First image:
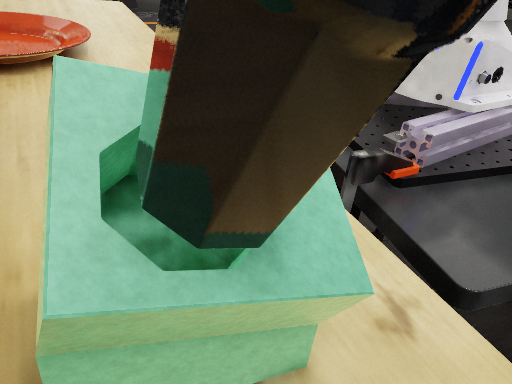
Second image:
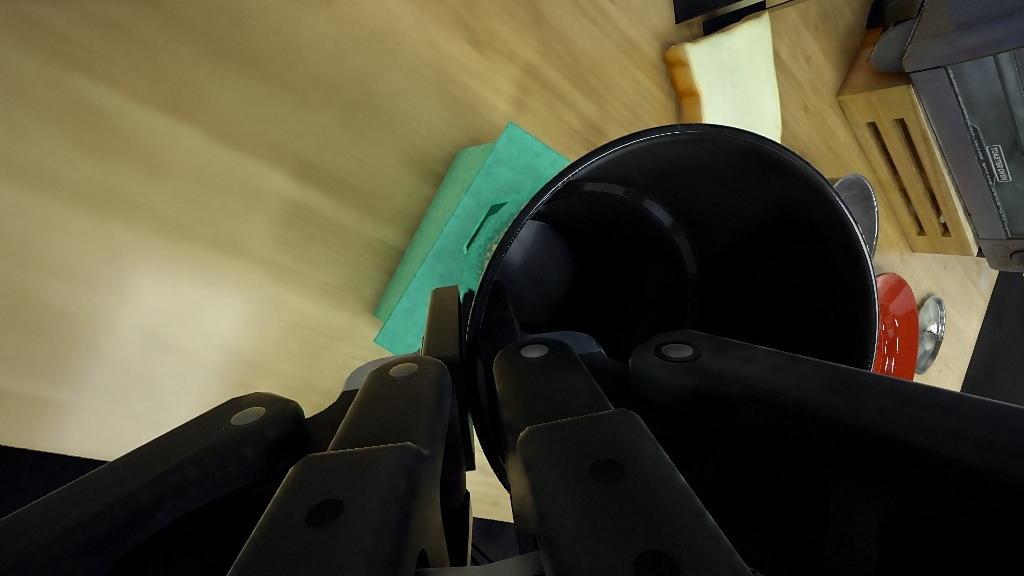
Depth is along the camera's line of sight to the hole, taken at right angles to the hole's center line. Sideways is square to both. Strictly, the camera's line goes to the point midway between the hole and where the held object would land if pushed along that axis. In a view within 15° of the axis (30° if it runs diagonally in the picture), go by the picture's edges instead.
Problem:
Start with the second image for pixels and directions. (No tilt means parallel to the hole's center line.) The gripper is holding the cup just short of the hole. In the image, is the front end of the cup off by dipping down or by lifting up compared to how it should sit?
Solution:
up
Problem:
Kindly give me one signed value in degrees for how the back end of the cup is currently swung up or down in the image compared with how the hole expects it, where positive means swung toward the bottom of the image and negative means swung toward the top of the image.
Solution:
+3°
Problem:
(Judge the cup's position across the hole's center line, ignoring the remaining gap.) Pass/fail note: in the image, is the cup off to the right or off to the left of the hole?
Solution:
Off to the left
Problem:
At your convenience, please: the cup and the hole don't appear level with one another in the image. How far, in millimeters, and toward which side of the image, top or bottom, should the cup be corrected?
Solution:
Toward the top, 3.9 mm
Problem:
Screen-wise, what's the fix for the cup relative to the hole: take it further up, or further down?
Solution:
Take it further up on the screen.
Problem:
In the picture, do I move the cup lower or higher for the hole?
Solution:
Move it higher in the picture.
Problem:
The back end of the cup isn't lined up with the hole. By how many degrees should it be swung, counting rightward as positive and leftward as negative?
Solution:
-8°
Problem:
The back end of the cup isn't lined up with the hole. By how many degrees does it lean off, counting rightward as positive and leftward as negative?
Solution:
+8°
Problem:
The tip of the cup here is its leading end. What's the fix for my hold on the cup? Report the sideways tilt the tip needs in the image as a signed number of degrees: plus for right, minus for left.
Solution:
8°
